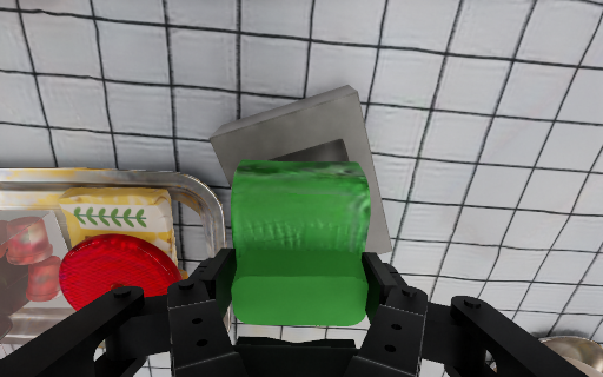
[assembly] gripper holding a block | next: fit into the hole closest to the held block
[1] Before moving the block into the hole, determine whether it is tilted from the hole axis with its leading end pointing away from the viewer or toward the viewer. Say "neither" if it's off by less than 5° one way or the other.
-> neither

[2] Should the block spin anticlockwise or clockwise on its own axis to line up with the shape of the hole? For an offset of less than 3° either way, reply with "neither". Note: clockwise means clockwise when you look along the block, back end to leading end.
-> anticlockwise

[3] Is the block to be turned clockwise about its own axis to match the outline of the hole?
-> no

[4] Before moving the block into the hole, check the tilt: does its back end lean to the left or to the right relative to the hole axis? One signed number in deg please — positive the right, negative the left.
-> -0.7

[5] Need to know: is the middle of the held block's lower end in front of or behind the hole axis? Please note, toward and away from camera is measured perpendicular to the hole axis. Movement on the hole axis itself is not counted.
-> in front

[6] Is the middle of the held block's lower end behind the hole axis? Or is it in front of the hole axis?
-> in front

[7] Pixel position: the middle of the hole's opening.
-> (307, 196)

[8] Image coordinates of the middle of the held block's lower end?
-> (298, 211)

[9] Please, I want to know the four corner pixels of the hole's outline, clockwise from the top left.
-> (244, 166), (343, 137), (365, 223), (276, 246)

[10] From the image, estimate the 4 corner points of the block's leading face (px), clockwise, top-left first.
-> (239, 158), (358, 161), (348, 258), (245, 256)

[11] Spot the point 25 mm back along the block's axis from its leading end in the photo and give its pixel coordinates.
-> (297, 235)

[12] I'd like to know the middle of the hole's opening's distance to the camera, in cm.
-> 21.2 cm

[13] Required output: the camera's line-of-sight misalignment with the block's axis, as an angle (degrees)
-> 27.9°

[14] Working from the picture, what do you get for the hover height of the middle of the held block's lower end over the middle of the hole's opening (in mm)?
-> 34.9 mm

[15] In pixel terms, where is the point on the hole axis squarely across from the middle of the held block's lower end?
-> (309, 222)

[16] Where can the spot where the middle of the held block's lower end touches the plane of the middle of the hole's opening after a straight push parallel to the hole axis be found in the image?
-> (298, 187)
